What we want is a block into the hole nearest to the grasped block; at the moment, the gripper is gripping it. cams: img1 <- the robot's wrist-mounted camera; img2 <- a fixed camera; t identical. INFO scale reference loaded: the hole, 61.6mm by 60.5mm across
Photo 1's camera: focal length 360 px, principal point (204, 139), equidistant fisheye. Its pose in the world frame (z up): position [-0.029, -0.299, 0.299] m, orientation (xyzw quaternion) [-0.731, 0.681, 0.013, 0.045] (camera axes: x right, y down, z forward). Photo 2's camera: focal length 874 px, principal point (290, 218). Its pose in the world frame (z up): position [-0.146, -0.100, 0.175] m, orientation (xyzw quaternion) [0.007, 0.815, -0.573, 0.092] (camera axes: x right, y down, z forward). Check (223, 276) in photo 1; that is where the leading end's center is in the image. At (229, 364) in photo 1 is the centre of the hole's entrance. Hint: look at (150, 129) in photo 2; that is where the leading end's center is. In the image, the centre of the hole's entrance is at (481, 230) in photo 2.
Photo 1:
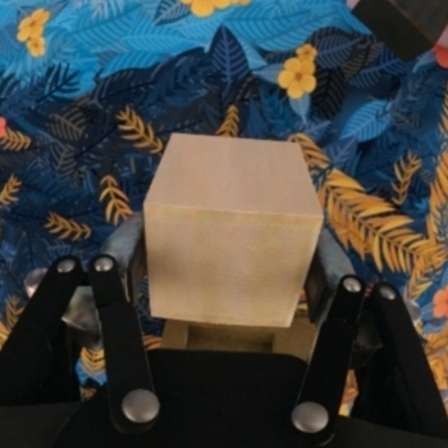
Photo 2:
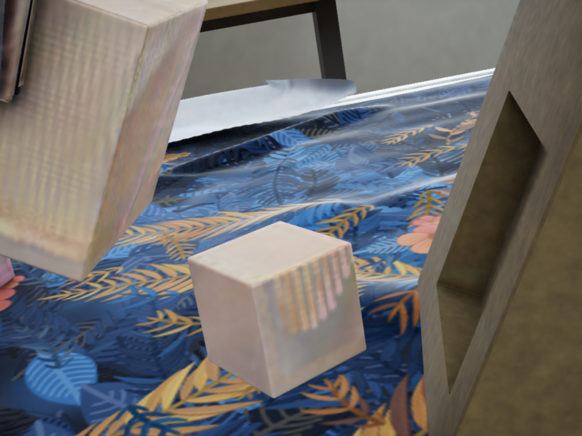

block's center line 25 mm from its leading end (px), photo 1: (228, 237)
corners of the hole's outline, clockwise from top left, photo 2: (509, 89), (547, 152), (449, 395), (436, 284)

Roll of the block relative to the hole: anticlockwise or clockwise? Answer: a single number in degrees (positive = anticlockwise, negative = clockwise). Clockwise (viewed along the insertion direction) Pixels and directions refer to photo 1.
1

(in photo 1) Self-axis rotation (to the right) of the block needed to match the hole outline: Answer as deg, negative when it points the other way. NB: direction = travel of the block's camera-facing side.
-1
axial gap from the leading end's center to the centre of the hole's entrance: 84.2 mm
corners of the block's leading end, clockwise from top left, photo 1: (171, 233), (279, 241), (289, 327), (150, 316)

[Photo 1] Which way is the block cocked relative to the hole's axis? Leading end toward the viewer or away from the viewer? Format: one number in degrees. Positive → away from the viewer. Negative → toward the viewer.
2
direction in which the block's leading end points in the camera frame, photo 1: [-0.05, 0.91, 0.41]
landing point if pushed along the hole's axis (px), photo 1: (212, 367)
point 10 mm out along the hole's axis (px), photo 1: (230, 356)

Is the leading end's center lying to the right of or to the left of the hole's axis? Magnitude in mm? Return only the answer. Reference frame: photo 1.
left, 9.9 mm

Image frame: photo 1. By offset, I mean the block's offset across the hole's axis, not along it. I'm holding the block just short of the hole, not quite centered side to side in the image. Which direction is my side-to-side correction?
Rightward.
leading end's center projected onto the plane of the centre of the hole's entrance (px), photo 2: (491, 231)

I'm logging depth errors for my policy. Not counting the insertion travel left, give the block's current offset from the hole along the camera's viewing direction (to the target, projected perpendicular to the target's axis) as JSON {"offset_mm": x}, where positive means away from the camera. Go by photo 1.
{"offset_mm": -4.2}

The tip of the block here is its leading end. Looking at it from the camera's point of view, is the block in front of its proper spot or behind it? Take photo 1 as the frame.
front

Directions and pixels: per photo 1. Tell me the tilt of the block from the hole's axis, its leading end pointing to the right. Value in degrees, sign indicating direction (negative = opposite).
-1

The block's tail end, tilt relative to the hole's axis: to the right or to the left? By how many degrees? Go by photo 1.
right, 1°
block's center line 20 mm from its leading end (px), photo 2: (71, 102)
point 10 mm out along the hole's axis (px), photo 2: (443, 218)

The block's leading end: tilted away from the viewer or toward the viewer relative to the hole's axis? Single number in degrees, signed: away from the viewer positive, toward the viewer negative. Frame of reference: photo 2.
0

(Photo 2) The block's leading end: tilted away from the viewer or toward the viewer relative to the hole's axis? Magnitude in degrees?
0°
